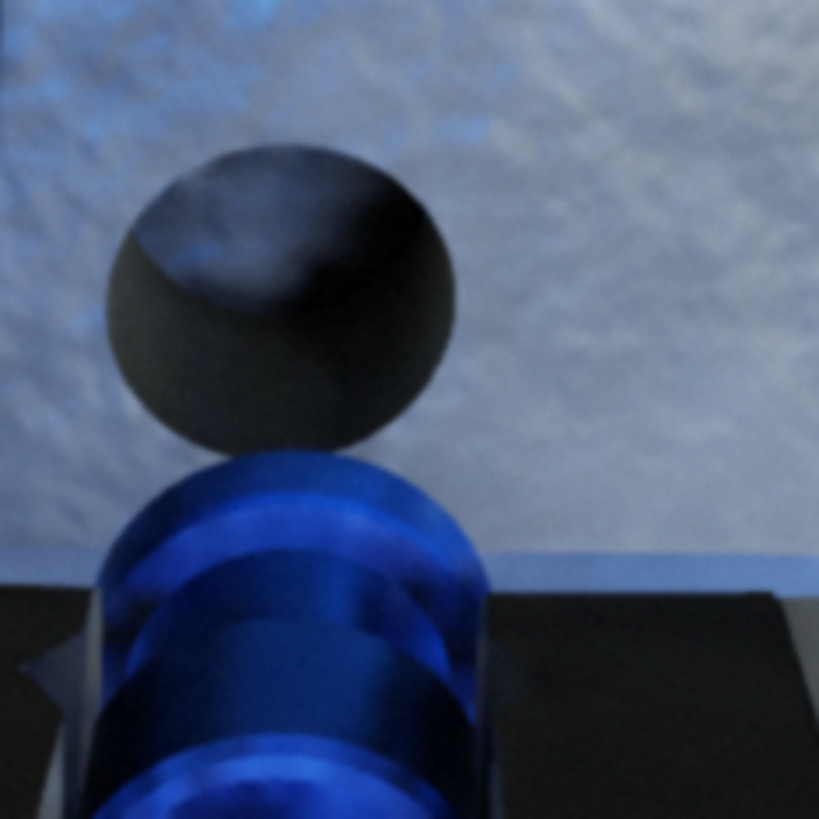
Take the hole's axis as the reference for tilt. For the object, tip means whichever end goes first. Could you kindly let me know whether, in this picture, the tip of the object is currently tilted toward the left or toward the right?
The tip is tilted toward the right.
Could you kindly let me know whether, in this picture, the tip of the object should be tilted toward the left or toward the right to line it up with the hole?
The tip should be tilted toward the left.
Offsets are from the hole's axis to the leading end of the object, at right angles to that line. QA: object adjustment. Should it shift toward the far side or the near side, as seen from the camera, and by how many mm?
Far side, 1.6 mm
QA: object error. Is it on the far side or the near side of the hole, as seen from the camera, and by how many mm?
Near side, 1.6 mm
